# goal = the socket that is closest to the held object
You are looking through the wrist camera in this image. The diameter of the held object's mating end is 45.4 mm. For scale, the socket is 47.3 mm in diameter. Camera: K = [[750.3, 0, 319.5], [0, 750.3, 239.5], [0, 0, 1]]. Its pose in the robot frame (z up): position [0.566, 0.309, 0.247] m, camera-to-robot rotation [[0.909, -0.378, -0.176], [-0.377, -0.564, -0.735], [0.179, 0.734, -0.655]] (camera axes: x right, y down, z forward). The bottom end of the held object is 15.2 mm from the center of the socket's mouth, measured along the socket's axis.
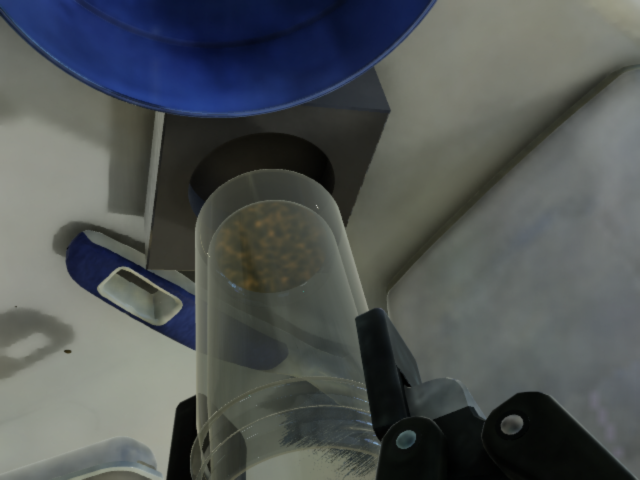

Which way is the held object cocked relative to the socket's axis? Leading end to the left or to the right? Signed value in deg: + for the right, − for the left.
1
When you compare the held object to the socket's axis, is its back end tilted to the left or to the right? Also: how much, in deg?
1 deg left
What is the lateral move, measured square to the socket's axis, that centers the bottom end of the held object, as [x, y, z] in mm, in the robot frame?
[1.1, 2.3, 0.0]
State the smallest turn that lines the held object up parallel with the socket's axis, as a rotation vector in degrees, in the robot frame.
[12, -3, 0]
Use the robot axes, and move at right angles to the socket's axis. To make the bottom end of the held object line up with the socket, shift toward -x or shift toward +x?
+x
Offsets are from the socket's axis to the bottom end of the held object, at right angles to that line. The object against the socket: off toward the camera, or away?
away
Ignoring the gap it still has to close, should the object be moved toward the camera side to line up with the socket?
Yes
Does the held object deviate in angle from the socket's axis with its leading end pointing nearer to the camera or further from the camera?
further
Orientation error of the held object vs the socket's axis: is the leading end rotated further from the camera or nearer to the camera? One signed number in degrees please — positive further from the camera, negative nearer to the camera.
13
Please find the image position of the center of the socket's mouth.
(262, 189)
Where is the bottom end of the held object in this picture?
(268, 229)
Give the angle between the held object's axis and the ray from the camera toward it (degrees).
35
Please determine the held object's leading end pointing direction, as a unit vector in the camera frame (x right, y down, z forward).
[-0.14, -0.57, 0.81]
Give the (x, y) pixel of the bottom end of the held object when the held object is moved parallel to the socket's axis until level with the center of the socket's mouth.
(262, 195)
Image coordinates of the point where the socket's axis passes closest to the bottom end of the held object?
(268, 223)
